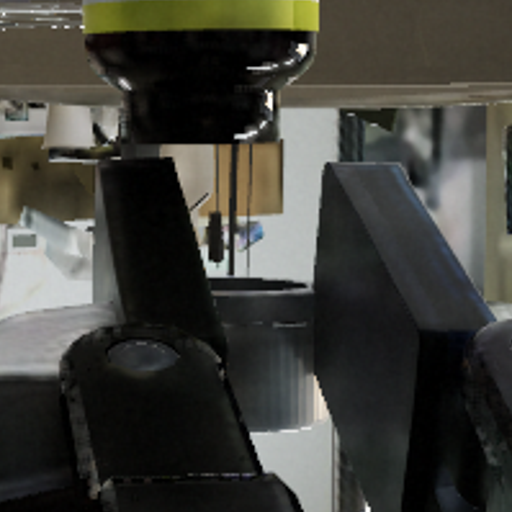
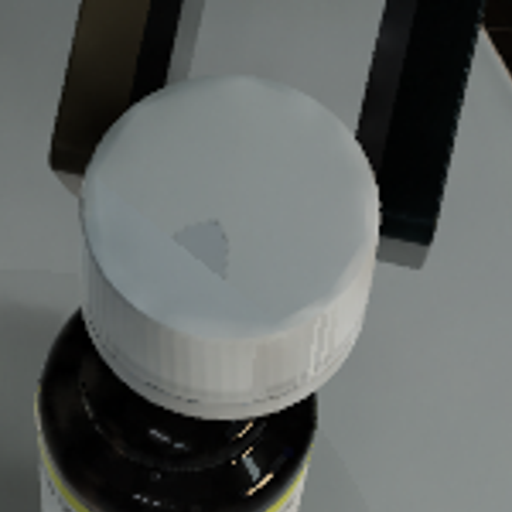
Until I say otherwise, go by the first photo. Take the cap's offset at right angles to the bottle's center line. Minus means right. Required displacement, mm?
3 mm
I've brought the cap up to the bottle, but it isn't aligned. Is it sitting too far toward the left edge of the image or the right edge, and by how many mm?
The right edge, 3 mm
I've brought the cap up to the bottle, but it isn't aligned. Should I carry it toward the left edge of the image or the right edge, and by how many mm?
The left edge, 3 mm
